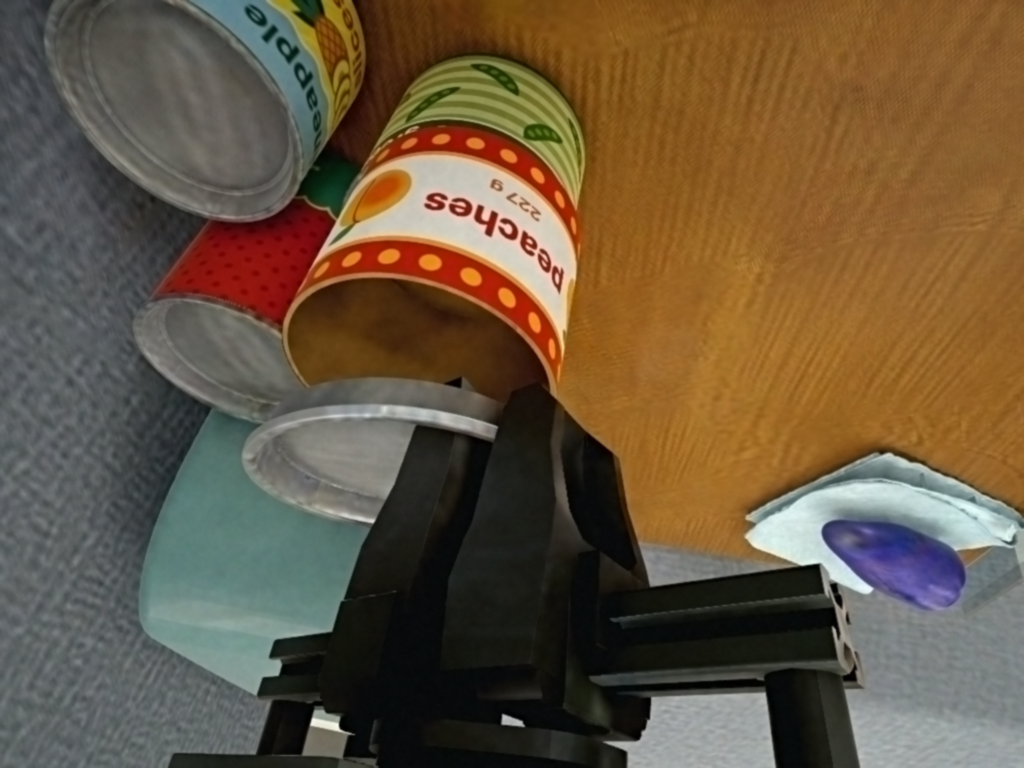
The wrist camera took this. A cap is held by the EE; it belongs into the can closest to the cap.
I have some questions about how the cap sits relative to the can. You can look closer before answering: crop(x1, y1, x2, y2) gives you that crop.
crop(200, 250, 680, 730)
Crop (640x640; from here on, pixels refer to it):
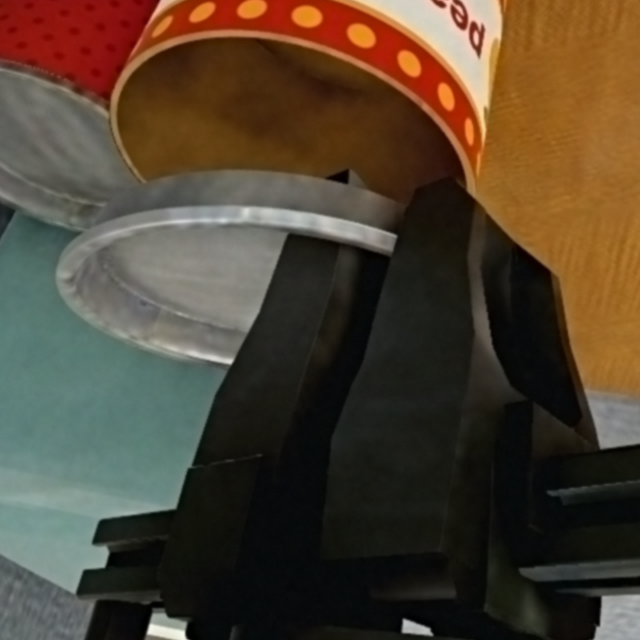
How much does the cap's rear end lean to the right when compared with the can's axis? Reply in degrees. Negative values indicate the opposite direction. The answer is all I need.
9
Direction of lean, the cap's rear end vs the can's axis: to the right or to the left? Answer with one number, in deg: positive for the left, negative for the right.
-9
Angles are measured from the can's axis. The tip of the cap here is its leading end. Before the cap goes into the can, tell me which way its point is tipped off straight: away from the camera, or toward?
Toward
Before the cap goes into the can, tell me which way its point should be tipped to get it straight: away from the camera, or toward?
Away
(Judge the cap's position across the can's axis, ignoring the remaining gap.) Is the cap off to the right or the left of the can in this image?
The right
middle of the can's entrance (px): (291, 170)
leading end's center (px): (283, 263)
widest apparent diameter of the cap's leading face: 377 px
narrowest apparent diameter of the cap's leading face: 153 px
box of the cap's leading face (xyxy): [91, 169, 466, 328]
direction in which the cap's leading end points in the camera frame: [0.05, -0.86, 0.50]
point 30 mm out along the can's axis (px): (239, 318)
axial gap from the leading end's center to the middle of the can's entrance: 18 mm
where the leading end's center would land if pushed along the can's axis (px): (312, 176)
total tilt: 11°
